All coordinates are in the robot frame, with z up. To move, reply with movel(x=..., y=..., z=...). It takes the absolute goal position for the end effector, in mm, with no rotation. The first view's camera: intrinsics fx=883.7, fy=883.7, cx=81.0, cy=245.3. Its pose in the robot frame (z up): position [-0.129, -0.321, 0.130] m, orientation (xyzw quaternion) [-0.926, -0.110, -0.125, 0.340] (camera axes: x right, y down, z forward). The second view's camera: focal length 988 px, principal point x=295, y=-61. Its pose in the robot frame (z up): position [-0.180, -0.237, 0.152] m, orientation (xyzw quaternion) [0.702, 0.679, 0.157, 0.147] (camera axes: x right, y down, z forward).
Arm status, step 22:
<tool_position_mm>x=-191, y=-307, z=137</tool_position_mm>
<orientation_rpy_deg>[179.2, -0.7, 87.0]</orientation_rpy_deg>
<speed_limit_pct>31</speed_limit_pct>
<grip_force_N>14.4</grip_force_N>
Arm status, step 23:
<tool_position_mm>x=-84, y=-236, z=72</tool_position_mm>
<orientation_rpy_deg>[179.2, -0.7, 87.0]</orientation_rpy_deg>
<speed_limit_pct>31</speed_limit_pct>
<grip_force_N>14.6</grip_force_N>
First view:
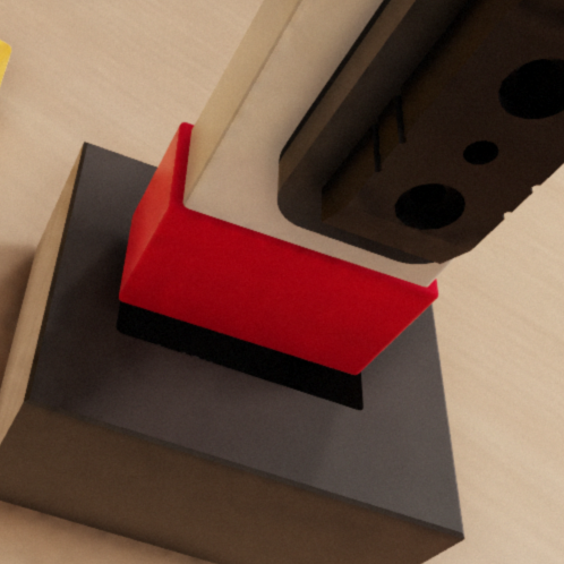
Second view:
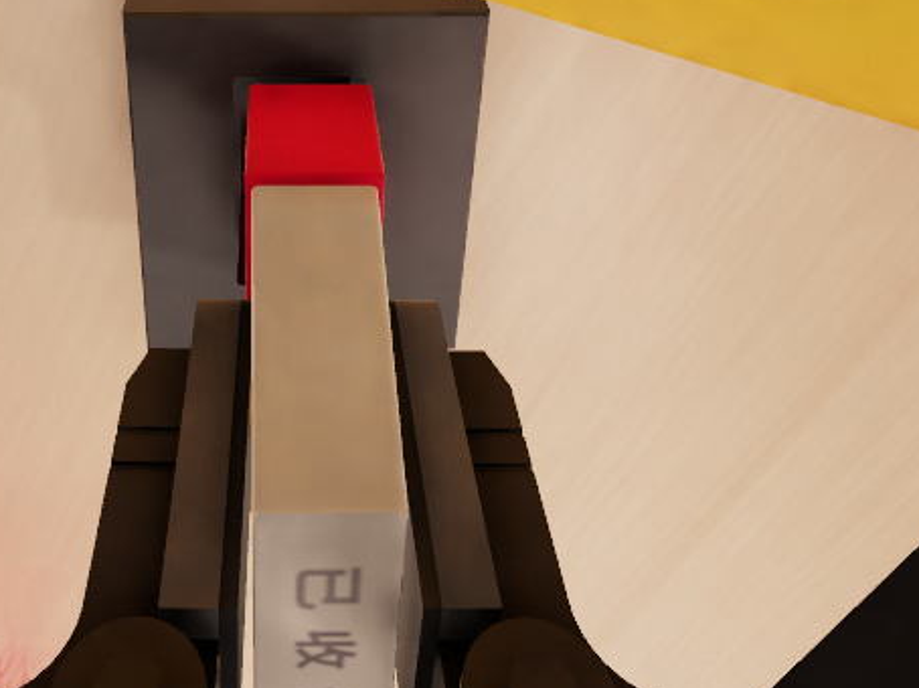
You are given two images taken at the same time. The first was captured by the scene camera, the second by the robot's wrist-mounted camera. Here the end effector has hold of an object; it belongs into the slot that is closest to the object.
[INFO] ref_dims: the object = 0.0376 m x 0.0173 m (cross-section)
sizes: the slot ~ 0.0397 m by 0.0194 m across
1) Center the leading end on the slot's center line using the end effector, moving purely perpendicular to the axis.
movel(x=-82, y=-238, z=72)
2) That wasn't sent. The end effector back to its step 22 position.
movel(x=-191, y=-307, z=137)
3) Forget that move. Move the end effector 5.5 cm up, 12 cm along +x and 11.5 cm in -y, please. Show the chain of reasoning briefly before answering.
Now at x=-84, y=-236, z=72
Move by x=120, y=-115, z=55
x: -84 + 120 = 36
y: -236 - 115 = -351
z: 72 + 55 = 127
Answer: movel(x=36, y=-351, z=127)
